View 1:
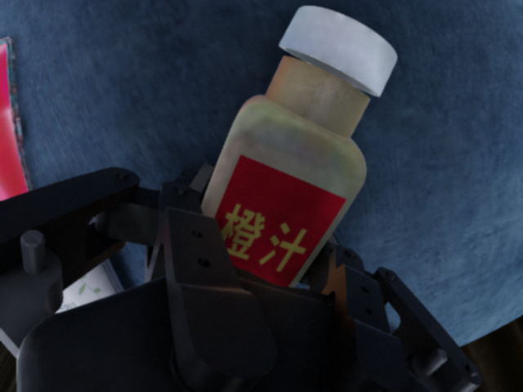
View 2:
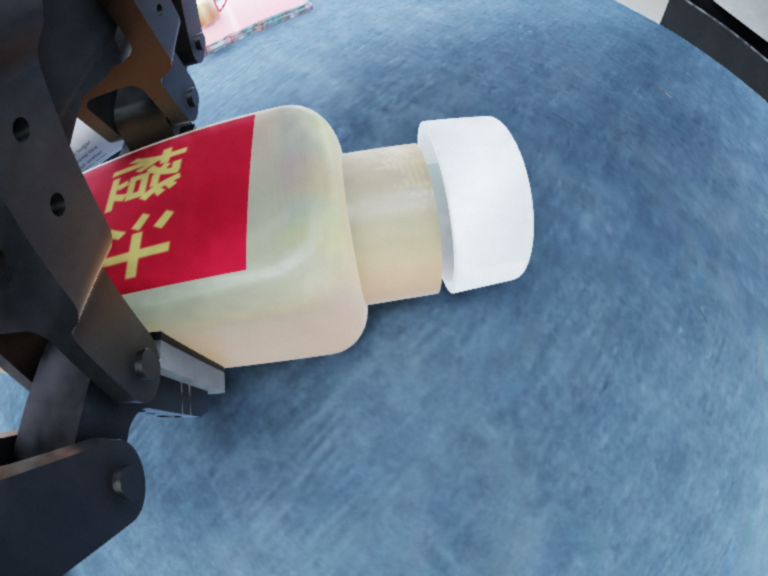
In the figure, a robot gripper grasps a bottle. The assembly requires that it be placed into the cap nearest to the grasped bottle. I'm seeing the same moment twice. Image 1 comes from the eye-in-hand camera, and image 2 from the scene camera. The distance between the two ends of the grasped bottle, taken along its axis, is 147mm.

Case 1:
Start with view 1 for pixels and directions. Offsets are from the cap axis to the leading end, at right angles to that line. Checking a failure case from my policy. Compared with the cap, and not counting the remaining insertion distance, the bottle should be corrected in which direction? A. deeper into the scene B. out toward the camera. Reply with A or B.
B
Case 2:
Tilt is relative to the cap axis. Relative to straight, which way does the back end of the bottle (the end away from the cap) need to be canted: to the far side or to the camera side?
Far side
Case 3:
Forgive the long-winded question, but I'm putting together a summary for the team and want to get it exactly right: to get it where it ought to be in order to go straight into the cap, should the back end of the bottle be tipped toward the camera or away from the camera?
Away
